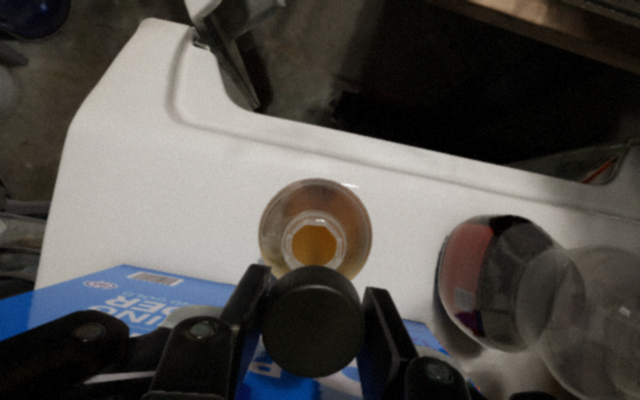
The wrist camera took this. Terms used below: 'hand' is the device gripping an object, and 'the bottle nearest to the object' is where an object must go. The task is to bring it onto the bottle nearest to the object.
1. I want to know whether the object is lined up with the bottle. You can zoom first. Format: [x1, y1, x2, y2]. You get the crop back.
[210, 160, 450, 400]
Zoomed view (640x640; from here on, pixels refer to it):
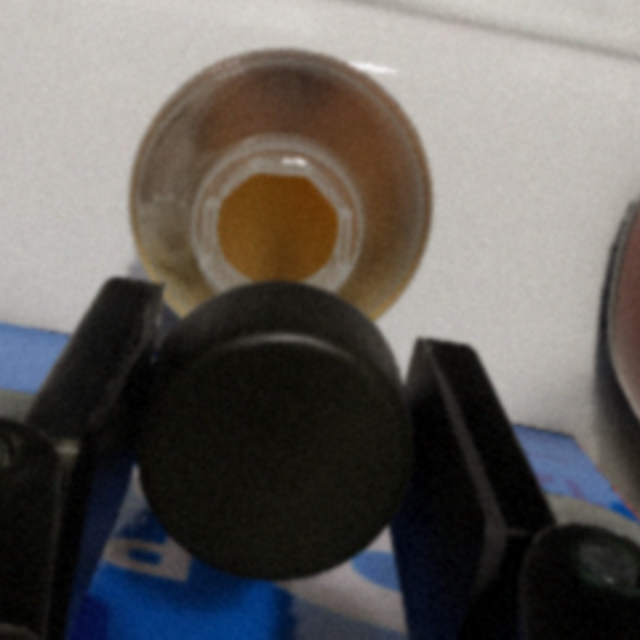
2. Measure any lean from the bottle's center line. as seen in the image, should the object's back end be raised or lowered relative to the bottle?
it should be raised.
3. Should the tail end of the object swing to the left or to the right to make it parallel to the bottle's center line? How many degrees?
1 deg left
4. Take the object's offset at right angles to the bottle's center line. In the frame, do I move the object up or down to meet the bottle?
up
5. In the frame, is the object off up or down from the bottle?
down
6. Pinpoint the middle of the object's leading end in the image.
(275, 401)
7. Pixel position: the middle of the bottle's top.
(276, 240)
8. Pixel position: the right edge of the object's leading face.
(403, 400)
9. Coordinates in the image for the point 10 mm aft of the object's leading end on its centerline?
(275, 445)
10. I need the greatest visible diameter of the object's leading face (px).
256
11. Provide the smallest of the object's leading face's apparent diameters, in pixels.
238
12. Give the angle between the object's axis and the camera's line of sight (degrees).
27
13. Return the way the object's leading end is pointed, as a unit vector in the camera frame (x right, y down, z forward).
[-0.01, -0.17, 0.99]
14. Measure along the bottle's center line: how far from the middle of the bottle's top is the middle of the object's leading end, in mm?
Unclear from nearly end-on: about 33 to 49 mm. A look from the side would settle it.
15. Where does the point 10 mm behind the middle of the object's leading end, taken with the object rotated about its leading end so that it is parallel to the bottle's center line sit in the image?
(273, 429)
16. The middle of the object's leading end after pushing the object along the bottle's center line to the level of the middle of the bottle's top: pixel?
(280, 332)
